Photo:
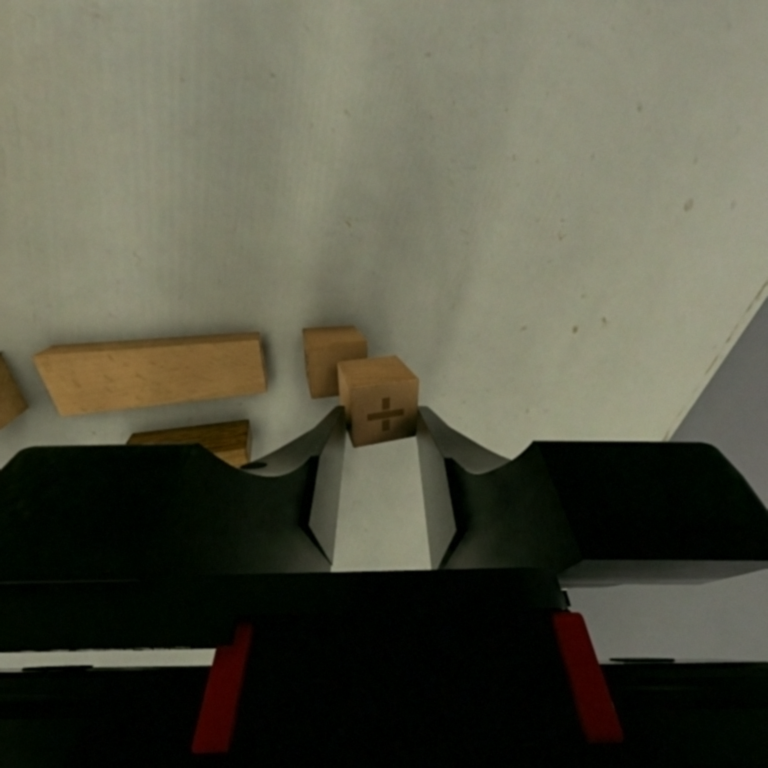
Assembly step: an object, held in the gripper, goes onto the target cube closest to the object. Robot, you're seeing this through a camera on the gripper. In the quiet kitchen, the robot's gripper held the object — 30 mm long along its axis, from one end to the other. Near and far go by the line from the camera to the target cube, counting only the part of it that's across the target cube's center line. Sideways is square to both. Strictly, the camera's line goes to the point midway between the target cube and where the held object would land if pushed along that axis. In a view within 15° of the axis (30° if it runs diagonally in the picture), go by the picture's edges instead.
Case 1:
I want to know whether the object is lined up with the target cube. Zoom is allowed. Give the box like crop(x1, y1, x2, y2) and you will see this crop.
crop(270, 290, 430, 450)
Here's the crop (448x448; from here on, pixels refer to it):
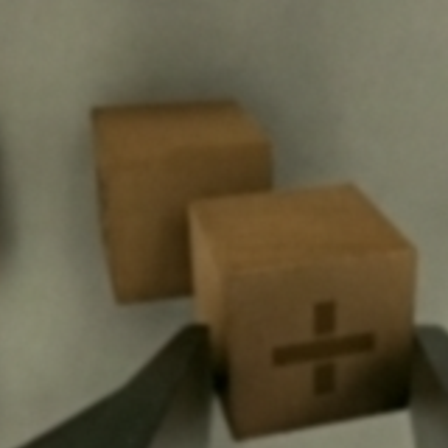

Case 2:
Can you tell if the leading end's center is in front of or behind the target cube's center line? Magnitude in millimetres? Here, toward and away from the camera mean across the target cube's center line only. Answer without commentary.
behind, 10.5 mm

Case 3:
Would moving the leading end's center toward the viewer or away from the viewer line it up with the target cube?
toward

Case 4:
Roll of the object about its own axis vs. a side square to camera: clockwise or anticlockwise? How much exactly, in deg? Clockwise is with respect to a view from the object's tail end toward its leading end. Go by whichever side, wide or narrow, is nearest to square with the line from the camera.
clockwise, 26 degrees

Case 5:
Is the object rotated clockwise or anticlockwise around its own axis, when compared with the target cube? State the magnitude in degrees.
anticlockwise, 2 degrees

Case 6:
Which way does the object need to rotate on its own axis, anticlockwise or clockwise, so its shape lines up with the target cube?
clockwise
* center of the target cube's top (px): (194, 226)
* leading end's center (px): (274, 266)
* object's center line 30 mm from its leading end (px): (324, 348)
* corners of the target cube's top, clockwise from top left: (103, 152), (275, 140), (273, 290), (115, 308)
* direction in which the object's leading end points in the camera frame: [-0.30, -0.42, 0.86]
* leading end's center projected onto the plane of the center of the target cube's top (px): (262, 246)
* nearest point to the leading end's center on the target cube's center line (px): (203, 245)
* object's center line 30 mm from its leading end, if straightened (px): (326, 350)
